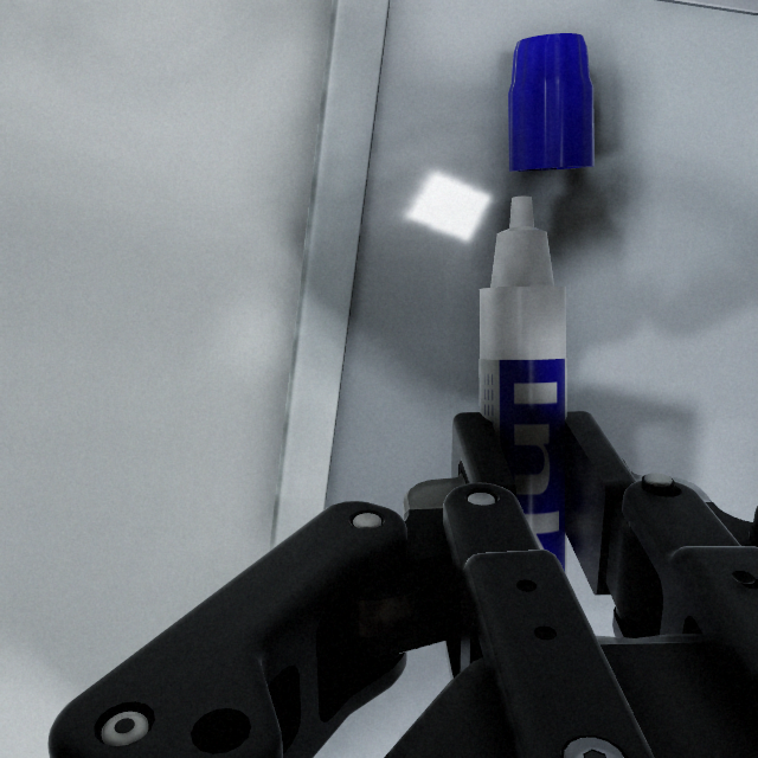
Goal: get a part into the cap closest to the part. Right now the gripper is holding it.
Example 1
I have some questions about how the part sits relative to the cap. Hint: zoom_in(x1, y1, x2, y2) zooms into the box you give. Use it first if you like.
zoom_in(390, 130, 650, 390)
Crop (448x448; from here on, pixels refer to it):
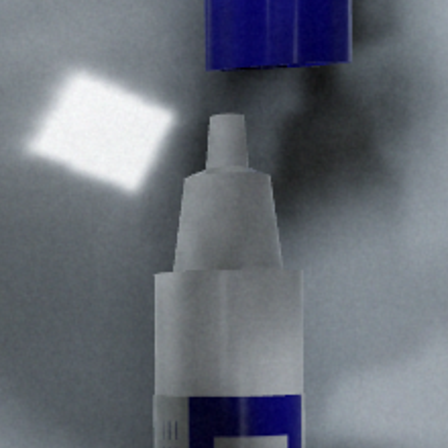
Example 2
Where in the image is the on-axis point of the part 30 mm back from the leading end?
(227, 370)
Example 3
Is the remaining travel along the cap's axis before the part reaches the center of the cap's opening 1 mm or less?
No
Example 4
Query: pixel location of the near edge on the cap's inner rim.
(278, 64)
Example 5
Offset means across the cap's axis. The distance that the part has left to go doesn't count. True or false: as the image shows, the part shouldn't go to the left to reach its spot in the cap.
True
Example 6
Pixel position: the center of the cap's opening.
(277, 66)
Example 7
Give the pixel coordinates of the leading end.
(227, 116)
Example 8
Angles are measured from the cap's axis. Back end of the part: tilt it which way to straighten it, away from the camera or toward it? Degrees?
Away from the camera, 9°
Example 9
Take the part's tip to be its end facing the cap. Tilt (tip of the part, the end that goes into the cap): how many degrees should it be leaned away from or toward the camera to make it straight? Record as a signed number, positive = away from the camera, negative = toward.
-9°
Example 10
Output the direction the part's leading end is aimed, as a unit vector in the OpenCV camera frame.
[-0.01, -1.00, -0.06]
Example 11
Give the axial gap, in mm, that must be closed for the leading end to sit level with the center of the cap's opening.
5.8 mm
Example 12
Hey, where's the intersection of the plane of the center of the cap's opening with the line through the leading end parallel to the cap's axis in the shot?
(226, 65)
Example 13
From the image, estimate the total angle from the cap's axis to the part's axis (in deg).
9 degrees
